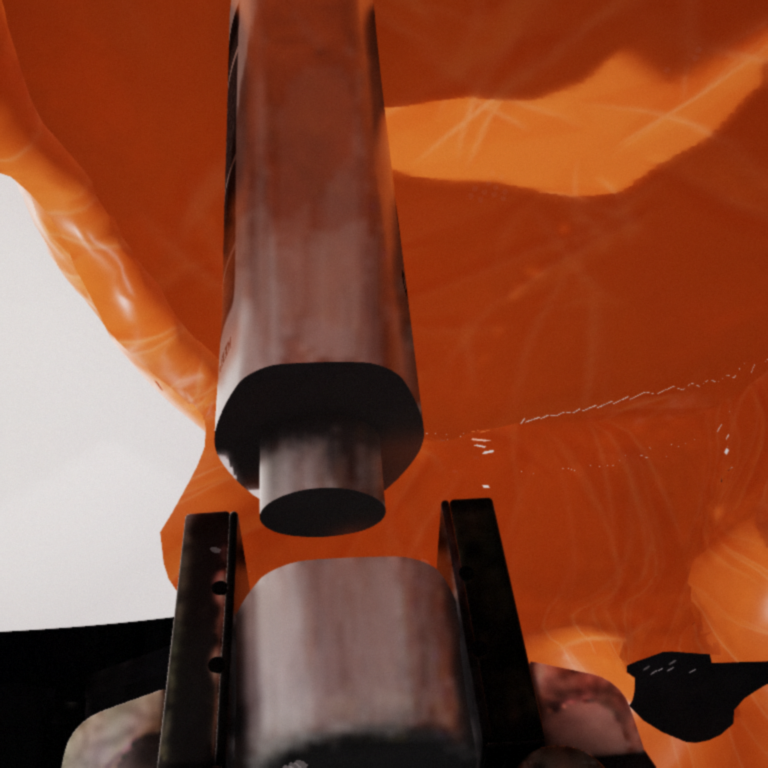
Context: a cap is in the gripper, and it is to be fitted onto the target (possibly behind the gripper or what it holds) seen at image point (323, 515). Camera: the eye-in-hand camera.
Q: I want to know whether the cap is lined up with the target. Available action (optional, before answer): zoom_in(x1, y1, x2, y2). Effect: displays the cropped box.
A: zoom_in(140, 378, 530, 768)
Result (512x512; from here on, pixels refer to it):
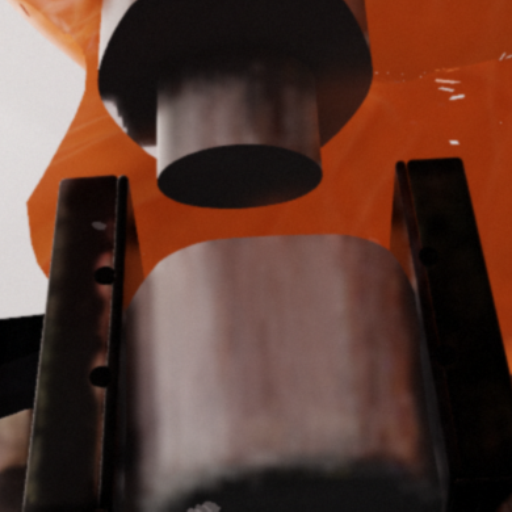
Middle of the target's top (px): [240, 180]
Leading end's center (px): [270, 335]
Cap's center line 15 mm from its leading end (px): [279, 483]
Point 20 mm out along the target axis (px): [247, 364]
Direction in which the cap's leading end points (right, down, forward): [-0.08, -0.79, 0.61]
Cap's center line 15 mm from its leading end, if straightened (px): [277, 488]
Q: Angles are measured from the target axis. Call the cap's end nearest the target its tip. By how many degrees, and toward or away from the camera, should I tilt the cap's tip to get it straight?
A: 7 degrees, toward the camera.
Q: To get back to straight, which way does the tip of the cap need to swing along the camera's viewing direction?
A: Toward the camera
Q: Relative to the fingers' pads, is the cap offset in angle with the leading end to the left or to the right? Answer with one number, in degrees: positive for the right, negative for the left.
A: 0
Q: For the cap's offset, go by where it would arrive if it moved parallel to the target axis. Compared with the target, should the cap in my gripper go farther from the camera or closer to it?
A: It should go closer to the camera.
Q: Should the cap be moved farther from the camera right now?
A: No
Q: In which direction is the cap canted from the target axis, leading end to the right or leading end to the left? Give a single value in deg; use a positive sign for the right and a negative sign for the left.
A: -1
